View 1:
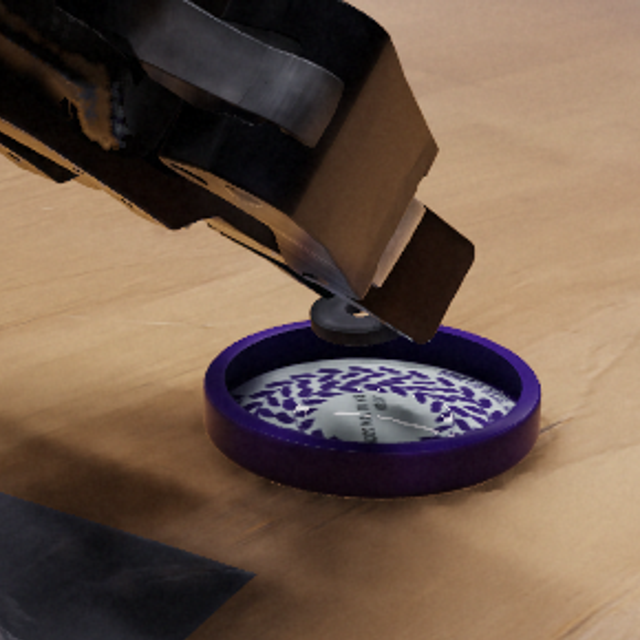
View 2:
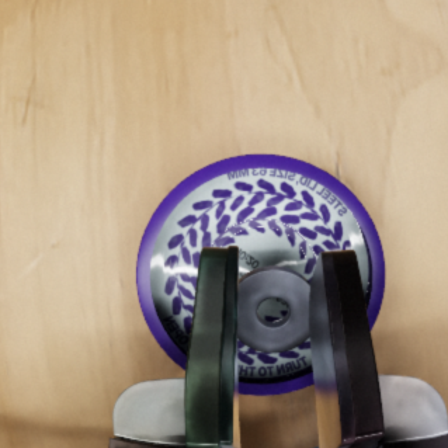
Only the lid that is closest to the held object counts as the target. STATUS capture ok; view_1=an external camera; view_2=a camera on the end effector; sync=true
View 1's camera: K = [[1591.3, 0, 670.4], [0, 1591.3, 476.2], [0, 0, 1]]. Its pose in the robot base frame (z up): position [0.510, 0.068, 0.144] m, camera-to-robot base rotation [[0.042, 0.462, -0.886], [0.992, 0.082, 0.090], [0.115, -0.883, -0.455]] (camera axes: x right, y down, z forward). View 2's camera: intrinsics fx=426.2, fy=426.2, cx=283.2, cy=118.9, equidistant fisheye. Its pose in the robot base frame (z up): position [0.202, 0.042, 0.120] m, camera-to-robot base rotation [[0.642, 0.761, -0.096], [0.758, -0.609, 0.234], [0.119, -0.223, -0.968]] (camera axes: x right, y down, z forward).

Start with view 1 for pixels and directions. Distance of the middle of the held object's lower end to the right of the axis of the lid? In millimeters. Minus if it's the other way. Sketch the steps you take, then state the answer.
Leading end at (365, 320), lid at (375, 379)
Gap along the axis ≈ 14.0 mm
Pushed straight in, it lands at (363, 387)
Its miss has a component of 12.5 px left
Scale that way ≈ 5.16 px/mm
Offset = 12.5 / 5.16 = 2.4 mm
Answer: -2.4
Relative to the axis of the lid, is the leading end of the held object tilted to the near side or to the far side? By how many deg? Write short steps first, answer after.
If it were straight, the held object would be seen about 68° from end-on
It's seen about 63° from end-on
Its tail end leans 68 - 63 = 5° to the near side, so its leading end points to the far side
Answer: far side, 5°
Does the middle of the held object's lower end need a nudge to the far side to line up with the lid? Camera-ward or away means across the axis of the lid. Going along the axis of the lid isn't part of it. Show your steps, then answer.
Leading end at (365, 320), lid at (375, 379)
Gap along the axis ≈ 14.0 mm
Pushed straight in, it lands at (363, 387)
Its miss has a component of 8.3 px to the near side
Scale that way ≈ 2.12 px/mm
Offset = 8.3 / 2.12 = 3.9 mm
Answer: yes
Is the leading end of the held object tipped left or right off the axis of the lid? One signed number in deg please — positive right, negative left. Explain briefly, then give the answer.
Leading end at (365, 320)
10 mm back along its center line: (359, 273)
If it were straight, that would be at (366, 271)
The difference has a component of 7.3 px left
At about 5.4 px/mm, that's 7.3 / 5.4 = 1.4 mm
Its tail end leans asin(1.4 / 10) = 8° that way, so its leading end points right
Answer: +8
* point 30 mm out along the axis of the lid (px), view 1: (380, 235)
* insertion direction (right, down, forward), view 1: [-0.11, 0.88, 0.46]
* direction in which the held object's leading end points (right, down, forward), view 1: [0.01, 0.83, 0.55]
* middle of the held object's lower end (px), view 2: (272, 308)
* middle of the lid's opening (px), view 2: (262, 280)
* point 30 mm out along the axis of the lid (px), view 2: (274, 303)
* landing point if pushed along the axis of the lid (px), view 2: (267, 296)
